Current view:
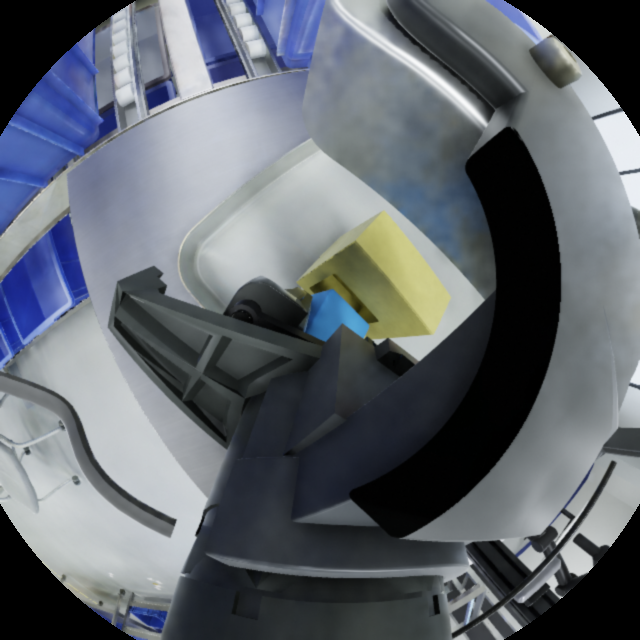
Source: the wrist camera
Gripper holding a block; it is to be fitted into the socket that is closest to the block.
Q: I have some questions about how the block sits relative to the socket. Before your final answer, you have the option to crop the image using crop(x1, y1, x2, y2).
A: crop(300, 220, 420, 340)
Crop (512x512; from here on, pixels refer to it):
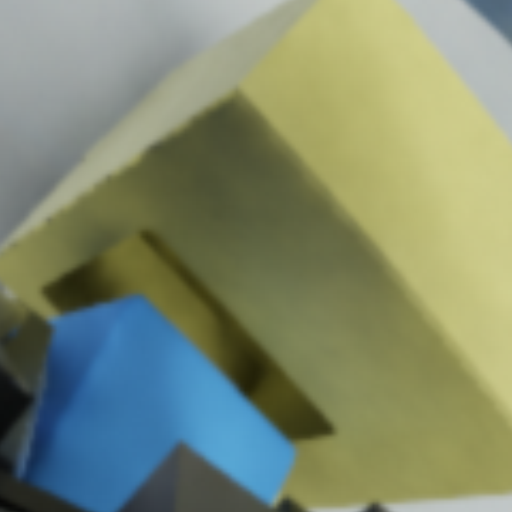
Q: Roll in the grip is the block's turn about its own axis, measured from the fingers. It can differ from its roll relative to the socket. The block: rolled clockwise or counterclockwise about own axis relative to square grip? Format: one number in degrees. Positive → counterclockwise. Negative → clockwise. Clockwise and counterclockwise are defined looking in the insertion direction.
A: -15
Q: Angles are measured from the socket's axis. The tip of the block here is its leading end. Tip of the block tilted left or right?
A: Left
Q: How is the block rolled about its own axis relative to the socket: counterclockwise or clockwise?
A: clockwise
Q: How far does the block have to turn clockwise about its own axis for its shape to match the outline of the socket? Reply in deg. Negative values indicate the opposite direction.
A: -9
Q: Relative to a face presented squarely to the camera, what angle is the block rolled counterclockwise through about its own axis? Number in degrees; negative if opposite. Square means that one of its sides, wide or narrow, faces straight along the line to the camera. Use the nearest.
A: -29
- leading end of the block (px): (151, 385)
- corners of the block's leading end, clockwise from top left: (9, 326), (142, 287), (303, 449), (158, 461)
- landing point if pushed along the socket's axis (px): (176, 355)
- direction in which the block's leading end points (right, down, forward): [0.47, -0.79, 0.39]
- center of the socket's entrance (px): (178, 356)
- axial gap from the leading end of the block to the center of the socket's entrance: 6.8 mm
